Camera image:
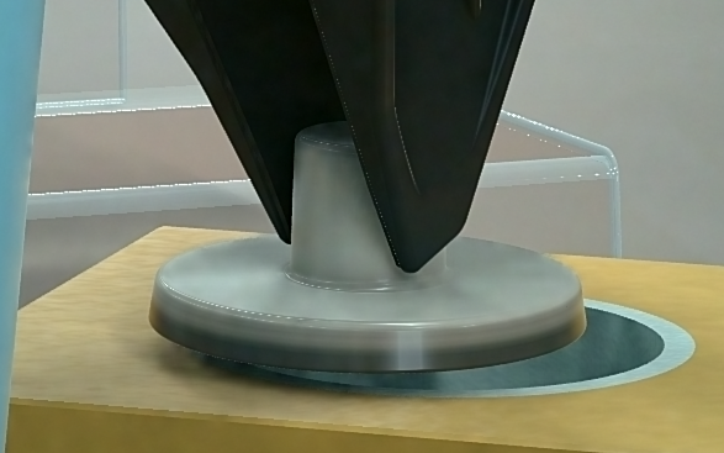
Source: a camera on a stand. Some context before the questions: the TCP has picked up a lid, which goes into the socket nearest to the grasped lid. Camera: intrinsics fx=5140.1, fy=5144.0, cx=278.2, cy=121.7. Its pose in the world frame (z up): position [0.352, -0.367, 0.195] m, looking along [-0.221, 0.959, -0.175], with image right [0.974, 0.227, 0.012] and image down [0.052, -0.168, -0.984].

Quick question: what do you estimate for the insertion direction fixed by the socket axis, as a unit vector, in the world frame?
[0.00, 0.00, -1.00]

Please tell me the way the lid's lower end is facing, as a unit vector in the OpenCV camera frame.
[-0.01, 0.98, 0.19]

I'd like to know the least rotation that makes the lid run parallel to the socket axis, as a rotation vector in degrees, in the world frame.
[-1, 0, 0]

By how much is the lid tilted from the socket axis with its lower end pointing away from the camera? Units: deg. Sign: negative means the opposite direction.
1.1

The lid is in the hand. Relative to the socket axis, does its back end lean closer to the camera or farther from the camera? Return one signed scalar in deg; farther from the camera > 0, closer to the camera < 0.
-1.1

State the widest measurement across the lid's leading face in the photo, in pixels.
438 px

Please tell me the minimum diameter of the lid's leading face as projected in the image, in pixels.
102 px

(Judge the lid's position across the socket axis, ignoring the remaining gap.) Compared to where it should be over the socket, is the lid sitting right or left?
left

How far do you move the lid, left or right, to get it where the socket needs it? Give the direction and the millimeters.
10.0 mm right

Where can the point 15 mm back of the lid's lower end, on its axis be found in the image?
(368, 217)

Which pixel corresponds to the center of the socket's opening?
(437, 338)

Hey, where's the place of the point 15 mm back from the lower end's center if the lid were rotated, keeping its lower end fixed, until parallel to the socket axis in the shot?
(368, 216)

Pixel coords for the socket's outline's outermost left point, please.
(211, 334)

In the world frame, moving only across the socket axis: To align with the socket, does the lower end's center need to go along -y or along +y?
+y

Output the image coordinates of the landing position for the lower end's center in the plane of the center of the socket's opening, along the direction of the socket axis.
(366, 352)

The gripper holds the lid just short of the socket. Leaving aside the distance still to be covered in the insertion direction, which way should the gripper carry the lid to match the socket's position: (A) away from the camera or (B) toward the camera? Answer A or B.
A

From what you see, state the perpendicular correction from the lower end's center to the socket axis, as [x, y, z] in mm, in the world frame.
[7.9, 11.3, 0.0]

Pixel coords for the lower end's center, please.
(367, 321)

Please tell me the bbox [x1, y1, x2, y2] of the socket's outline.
[211, 291, 664, 390]

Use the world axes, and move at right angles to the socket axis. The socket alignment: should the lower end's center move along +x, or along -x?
+x
